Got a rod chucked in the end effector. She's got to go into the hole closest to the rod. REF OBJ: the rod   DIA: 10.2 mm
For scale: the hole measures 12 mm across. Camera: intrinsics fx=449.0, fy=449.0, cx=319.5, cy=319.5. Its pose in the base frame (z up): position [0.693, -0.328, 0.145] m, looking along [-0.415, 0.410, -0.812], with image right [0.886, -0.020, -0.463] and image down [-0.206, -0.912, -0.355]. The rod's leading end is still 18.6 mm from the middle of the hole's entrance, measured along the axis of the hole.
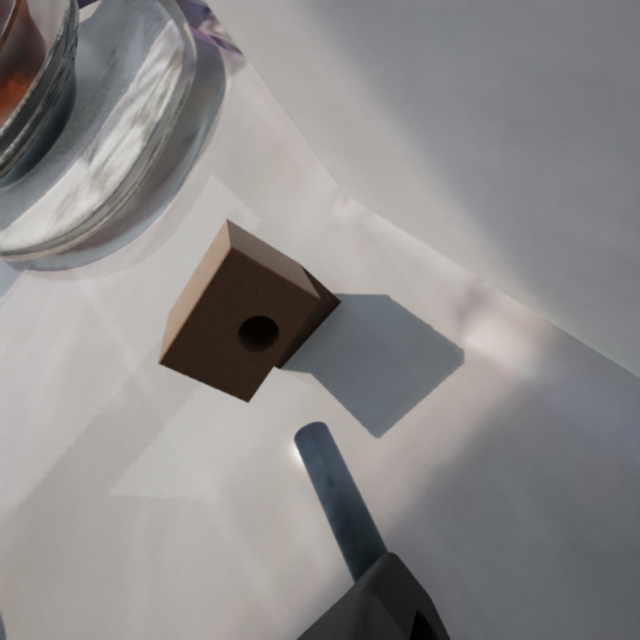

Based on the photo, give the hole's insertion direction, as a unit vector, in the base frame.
[-0.48, 0.74, -0.48]

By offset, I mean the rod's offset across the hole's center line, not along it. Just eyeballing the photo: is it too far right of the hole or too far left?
It's too far right.

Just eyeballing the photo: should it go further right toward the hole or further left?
It should go further left.

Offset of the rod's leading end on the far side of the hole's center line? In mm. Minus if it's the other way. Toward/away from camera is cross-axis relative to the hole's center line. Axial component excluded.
24.0
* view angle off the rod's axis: 65°

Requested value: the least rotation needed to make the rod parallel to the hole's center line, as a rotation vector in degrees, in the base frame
[-23, -11, 5]
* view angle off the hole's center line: 26°
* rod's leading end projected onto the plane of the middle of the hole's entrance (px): (298, 394)

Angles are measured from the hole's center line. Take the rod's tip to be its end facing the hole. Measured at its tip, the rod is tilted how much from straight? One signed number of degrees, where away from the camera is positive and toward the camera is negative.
-25°

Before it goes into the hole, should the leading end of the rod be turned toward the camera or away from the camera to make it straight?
away
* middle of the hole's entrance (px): (258, 334)

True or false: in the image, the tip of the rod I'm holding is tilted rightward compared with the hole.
False

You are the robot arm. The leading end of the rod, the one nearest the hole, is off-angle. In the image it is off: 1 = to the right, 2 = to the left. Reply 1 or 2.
2
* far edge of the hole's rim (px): (263, 352)
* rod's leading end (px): (309, 430)
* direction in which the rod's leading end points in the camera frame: [-0.40, -0.70, 0.60]
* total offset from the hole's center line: 24.9 mm
